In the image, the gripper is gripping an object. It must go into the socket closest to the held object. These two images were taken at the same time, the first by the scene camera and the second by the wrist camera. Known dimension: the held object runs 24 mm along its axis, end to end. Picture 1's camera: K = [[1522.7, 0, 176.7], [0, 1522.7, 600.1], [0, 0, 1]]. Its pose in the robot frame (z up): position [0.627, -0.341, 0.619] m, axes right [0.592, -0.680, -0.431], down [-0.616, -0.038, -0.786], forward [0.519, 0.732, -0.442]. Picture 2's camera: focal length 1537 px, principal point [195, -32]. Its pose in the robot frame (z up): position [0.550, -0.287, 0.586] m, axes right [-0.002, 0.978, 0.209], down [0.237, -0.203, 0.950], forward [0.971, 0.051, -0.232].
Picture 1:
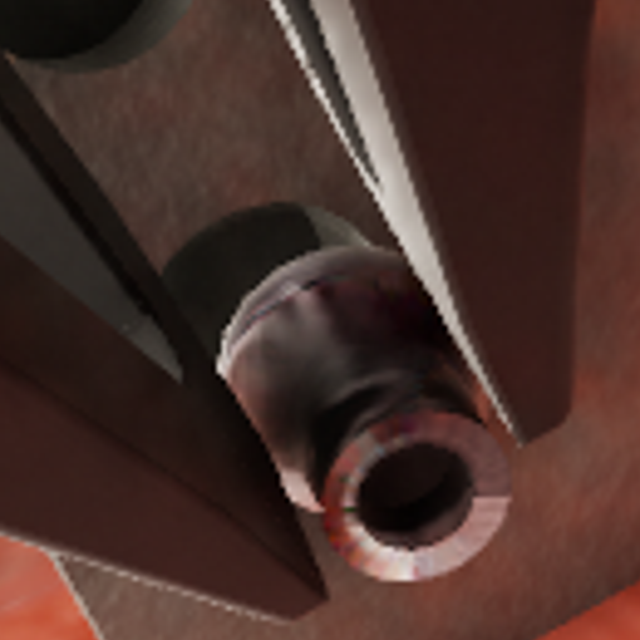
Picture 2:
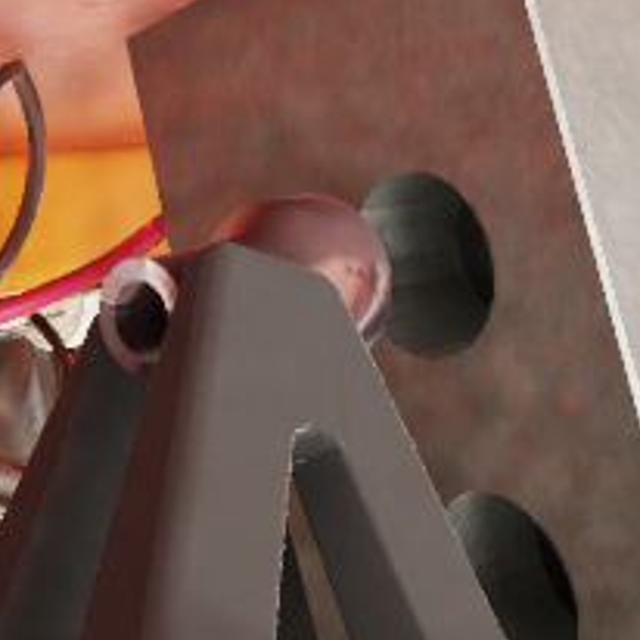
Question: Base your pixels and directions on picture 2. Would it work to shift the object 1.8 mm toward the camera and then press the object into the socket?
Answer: No. Tilt the object's tail end 11° away from the camera, pivoting on its leading end. Then make that move, and slide it straight in.
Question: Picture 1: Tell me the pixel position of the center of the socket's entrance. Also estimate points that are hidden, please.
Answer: [267, 330]
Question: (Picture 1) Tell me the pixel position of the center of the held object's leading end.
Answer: [337, 357]
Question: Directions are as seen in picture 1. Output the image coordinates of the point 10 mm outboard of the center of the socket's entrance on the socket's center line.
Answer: [311, 363]
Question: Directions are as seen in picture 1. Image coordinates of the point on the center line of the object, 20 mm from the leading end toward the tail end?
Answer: [393, 469]
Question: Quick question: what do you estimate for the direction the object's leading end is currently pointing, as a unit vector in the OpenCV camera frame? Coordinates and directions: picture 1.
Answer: [-0.06, -0.45, 0.89]
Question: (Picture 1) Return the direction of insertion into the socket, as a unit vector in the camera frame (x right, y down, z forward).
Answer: [-0.24, -0.37, 0.90]
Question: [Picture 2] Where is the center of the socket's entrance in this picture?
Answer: [420, 265]
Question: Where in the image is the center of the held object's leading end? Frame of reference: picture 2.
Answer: [331, 276]
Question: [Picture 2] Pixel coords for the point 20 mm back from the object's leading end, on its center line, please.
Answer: [181, 308]
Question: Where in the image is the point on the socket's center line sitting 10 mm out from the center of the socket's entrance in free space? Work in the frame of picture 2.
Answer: [341, 282]
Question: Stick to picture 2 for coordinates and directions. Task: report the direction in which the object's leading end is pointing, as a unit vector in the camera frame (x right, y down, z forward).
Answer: [0.69, 0.01, 0.72]
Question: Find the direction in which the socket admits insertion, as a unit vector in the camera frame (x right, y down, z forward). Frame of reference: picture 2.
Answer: [0.81, -0.04, 0.58]
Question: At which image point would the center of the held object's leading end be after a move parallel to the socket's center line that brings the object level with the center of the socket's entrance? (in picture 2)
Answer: [406, 261]
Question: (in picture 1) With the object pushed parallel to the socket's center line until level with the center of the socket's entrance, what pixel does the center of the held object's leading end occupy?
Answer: [293, 327]
